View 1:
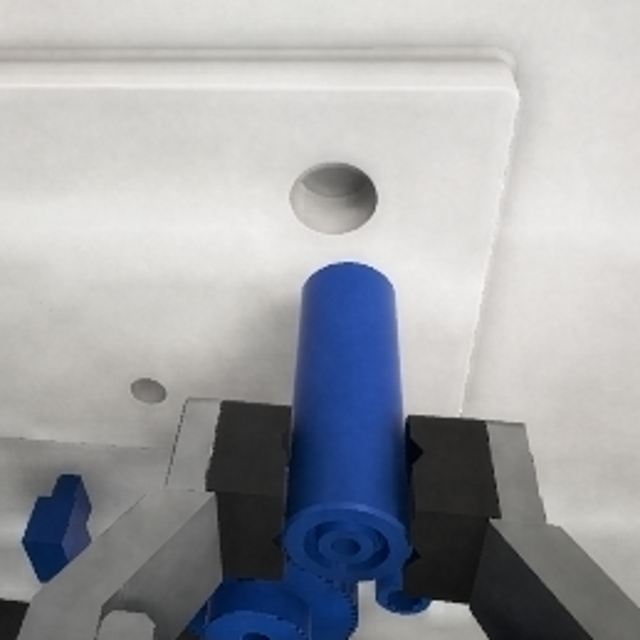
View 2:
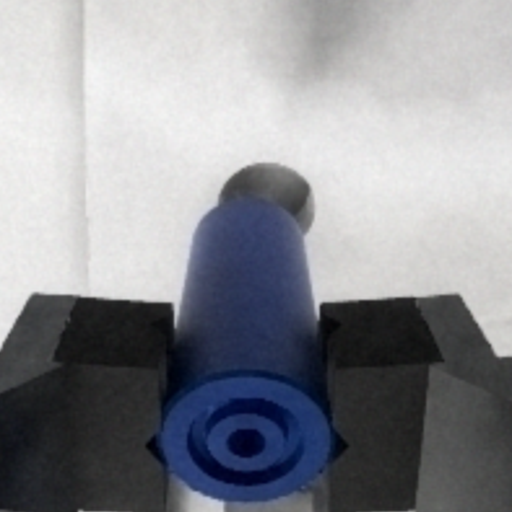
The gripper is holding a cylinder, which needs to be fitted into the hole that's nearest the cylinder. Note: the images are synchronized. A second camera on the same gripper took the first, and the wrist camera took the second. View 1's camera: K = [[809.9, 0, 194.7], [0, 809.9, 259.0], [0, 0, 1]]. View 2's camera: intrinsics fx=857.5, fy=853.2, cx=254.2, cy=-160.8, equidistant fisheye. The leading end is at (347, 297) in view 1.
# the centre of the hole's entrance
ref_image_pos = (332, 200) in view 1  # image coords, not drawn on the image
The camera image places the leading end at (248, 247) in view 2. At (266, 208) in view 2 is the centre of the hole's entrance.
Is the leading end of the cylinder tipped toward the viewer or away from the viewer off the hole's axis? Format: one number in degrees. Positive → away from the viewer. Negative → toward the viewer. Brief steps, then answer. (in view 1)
Leading end at (347, 297)
30 mm back along its center line: (346, 429)
If it were straight, that would be at (345, 432)
The difference has a component of 3.1 px toward the viewer
At about 4.66 px/mm, that's 3.1 / 4.66 = 0.7 mm
Its tail end leans asin(0.7 / 30) = 1° that way, so its leading end points away from the viewer
=> +1

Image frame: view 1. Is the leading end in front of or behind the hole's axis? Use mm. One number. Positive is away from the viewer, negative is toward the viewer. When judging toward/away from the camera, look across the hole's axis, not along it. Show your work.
View 1: leading end at (347, 297), hole at (332, 200)
View 2: leading end at (248, 247), hole at (266, 208)
Let g be the gap along the axis, d the offset away from view 1's camera, and s the offset to the right in view 1
s ≈ 3.3 mm
In view 1 it looks 16.7 mm out along the axis: 0.55 g + 0.84 d - 0.02 s = 16.7
In view 2 it looks 5.7 mm out along the axis: 0.32 g - 0.95 d - 0.07 s = 5.7
Solving: g = 26.4 mm, d = 2.7 mm
=> +2.7

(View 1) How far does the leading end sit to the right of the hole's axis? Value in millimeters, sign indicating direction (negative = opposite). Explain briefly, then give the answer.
Leading end at (347, 297), hole at (332, 200)
Gap along the axis ≈ 26.4 mm
Pushed straight in, it lands at (349, 211)
Its miss has a component of 17.0 px to the right
Scale that way ≈ 5.16 px/mm
Offset = 17.0 / 5.16 = 3.3 mm
=> +3.3
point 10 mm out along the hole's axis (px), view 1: (331, 229)
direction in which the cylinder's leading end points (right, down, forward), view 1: [0.16, -0.59, 0.79]
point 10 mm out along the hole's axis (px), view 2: (268, 227)
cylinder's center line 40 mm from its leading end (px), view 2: (246, 392)
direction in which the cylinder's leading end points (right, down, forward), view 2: [0.00, 0.09, 1.00]
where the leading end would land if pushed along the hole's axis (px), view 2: (247, 194)
